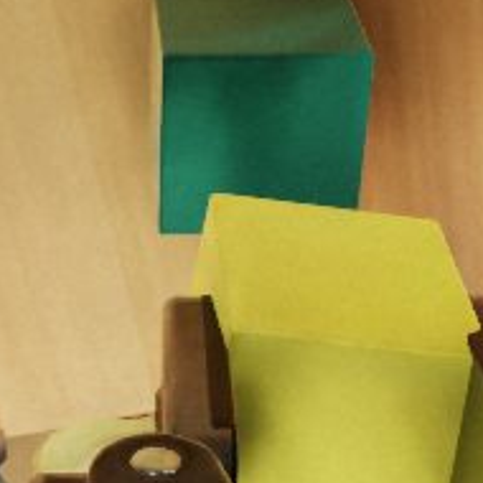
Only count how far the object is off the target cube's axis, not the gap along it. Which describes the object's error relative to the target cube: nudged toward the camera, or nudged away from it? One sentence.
It's nudged away from the camera.
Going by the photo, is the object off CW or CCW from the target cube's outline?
It's off 9° CW.
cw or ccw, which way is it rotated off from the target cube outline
cw
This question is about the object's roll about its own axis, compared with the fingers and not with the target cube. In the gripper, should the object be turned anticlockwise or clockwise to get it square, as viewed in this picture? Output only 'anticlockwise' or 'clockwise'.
anticlockwise
